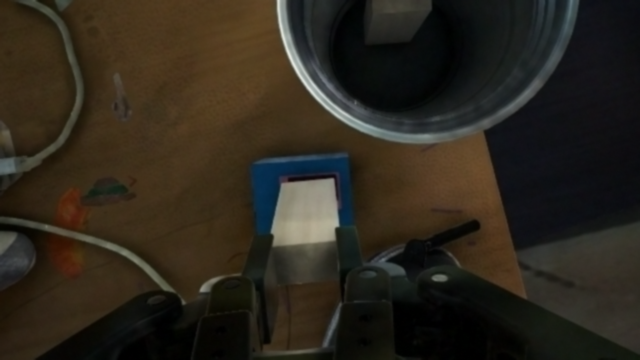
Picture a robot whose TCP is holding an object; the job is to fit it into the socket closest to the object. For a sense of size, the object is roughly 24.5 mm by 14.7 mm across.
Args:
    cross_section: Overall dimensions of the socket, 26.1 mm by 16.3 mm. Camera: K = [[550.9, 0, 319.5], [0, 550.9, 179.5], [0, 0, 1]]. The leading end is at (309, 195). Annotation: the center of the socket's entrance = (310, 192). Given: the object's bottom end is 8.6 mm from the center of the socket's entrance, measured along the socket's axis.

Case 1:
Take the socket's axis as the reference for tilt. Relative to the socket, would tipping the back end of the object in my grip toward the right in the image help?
No
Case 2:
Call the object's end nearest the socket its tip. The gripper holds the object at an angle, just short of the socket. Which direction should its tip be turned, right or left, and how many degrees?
Right, 2 degrees
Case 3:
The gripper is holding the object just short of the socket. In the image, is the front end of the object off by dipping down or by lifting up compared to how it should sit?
up
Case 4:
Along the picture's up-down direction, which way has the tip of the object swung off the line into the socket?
Upward
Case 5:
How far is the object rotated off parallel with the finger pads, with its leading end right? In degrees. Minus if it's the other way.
0
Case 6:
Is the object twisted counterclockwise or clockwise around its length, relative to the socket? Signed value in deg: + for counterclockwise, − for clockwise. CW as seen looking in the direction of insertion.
+1
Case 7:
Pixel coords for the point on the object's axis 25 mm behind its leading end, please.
(308, 213)
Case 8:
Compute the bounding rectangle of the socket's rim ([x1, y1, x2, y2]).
[281, 173, 338, 211]
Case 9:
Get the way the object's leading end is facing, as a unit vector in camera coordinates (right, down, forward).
[0.00, -0.28, 0.96]
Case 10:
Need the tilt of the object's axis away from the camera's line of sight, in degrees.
18
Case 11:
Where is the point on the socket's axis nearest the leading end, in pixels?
(309, 195)
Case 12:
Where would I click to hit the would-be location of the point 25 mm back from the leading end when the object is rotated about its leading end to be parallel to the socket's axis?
(305, 202)
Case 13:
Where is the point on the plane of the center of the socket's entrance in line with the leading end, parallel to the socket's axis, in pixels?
(310, 193)
